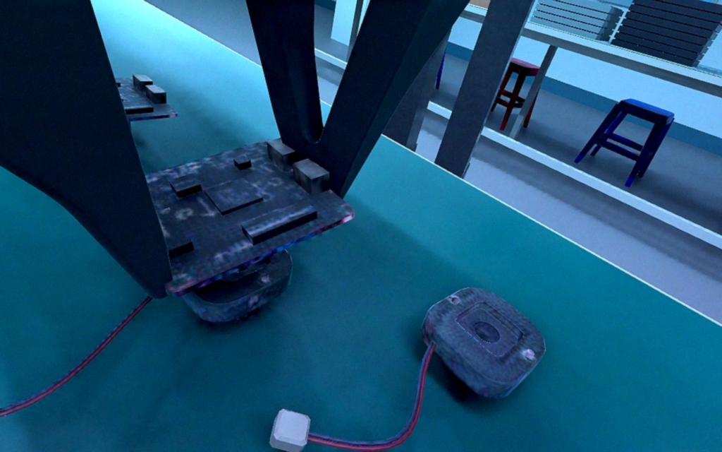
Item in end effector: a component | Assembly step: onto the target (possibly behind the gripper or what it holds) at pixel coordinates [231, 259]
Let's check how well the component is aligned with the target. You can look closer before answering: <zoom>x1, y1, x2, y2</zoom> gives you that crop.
<zoom>30, 70, 410, 450</zoom>
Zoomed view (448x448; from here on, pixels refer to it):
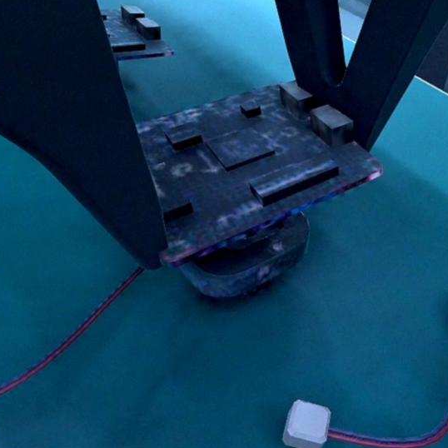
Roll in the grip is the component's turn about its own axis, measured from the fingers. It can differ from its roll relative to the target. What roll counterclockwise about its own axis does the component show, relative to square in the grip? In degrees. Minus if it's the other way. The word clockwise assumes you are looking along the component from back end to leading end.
-7
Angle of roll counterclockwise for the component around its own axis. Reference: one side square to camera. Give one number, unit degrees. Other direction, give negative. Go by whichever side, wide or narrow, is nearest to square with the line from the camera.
18
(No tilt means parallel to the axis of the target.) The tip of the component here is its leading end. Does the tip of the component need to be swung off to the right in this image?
No.
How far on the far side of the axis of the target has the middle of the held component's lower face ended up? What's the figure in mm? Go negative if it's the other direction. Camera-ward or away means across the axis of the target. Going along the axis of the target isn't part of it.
0.2
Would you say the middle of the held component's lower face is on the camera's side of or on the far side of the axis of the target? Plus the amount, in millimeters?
Far side, 0.2 mm
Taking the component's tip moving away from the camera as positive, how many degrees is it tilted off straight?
3°
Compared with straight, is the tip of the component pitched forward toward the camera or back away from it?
The tip is pitched back away from the camera.
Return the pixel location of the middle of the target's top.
(237, 223)
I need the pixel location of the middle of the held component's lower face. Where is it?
(239, 159)
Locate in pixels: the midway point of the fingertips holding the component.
(253, 188)
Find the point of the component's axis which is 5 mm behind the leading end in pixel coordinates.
(235, 136)
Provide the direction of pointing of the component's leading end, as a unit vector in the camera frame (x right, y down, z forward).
[-0.05, 0.77, 0.64]
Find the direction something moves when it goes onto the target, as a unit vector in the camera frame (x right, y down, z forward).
[-0.21, 0.80, 0.56]
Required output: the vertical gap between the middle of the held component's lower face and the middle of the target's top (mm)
15.2 mm
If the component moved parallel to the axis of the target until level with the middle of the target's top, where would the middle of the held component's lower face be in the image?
(237, 222)
